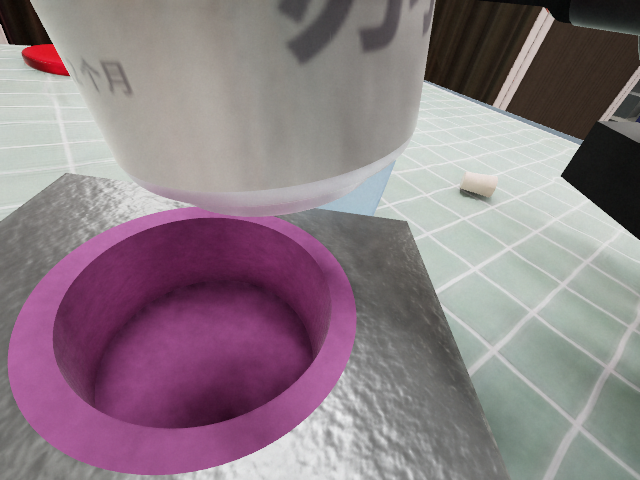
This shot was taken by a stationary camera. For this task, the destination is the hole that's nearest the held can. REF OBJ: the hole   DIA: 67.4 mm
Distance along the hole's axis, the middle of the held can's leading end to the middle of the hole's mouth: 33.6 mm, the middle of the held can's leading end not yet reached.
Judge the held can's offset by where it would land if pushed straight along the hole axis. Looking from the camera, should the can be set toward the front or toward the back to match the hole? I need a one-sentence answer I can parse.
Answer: It should be set toward the front.
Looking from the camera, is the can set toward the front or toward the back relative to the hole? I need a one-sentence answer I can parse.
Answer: It is set toward the back.
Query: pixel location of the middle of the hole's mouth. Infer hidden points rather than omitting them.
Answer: [210, 290]
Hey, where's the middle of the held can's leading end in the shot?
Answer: [276, 159]
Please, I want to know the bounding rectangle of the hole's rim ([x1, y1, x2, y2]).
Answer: [52, 217, 331, 428]
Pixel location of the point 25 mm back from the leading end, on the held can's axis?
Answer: [257, 41]
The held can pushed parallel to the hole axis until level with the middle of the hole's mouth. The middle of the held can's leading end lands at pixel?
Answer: [267, 257]
